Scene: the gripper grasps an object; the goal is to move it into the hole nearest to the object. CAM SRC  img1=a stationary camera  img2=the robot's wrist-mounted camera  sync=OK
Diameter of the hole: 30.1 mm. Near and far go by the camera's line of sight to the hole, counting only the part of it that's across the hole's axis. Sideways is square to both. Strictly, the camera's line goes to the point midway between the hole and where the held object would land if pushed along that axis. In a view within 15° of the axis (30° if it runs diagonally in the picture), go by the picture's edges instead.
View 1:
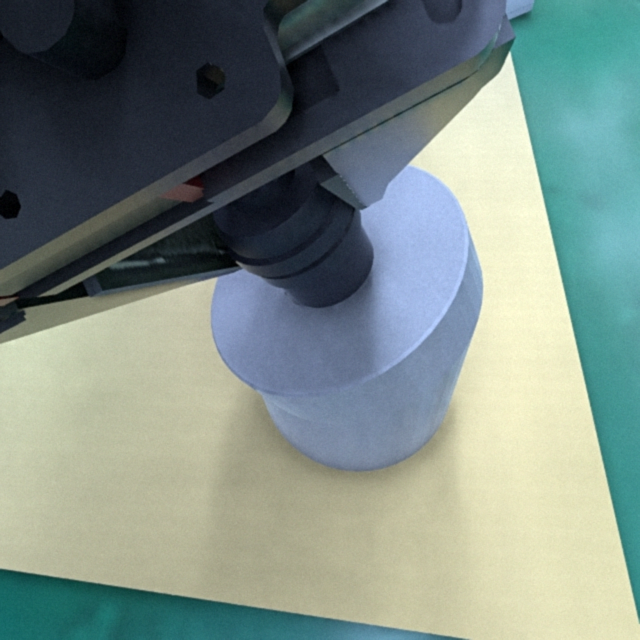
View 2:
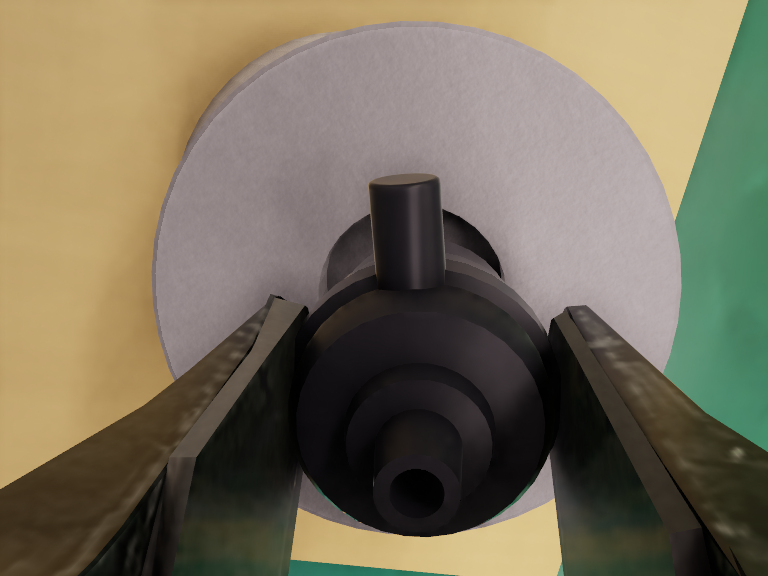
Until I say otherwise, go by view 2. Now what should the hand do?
Tilt the object's back end 3.6 degrees nearer to the camera, pivoting on its leading end. Move the object 2 mm to the left and 4 mm nearer to the camera. Then guide it straight in.
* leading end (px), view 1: (328, 264)
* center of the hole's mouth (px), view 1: (324, 264)
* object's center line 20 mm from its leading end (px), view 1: (295, 224)
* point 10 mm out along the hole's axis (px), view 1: (309, 245)
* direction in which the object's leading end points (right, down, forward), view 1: [0.43, 0.43, 0.79]
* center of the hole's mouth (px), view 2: (411, 297)
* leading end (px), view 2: (424, 326)
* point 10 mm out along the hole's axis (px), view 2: (410, 314)
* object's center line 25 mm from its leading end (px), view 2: (421, 391)
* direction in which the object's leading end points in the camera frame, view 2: [0.06, -0.30, 0.95]
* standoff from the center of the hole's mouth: 3 mm
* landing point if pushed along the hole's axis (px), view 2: (424, 320)
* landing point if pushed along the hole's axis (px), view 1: (332, 271)
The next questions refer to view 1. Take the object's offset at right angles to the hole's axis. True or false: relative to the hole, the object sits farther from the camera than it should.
False
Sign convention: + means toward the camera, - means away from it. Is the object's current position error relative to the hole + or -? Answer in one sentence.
The error is +.
